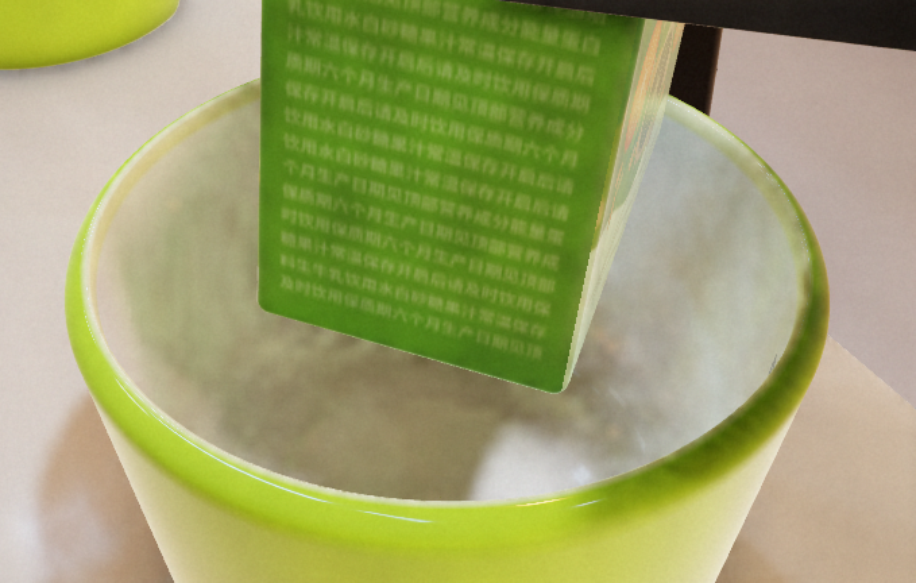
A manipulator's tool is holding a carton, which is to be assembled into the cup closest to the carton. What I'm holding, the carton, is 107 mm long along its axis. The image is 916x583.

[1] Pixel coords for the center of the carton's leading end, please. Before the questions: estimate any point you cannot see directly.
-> (475, 216)
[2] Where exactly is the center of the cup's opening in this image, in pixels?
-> (444, 233)
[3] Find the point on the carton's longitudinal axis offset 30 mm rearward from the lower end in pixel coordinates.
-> (500, 33)
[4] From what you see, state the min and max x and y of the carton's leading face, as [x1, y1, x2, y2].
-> [252, 73, 659, 403]
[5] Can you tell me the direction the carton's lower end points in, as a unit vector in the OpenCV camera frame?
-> [-0.08, 0.76, 0.65]
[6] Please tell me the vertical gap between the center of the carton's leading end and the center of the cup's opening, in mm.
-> 4.1 mm
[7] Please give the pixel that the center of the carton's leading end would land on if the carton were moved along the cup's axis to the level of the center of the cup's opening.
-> (474, 238)
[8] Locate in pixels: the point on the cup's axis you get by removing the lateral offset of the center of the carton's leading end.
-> (444, 210)
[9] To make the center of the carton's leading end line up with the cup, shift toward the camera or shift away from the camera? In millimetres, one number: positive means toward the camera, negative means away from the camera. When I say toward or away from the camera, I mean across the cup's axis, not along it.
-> -1.1
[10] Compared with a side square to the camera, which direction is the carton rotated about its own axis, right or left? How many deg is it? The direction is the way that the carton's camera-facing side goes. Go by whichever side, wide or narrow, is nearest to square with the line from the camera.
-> Left, 12°
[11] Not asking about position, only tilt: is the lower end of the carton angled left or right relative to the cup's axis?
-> Left
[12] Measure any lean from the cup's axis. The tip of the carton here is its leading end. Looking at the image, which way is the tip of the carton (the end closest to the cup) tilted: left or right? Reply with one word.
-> left
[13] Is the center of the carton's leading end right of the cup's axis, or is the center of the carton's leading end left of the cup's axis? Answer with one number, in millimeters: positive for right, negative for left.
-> +4.4
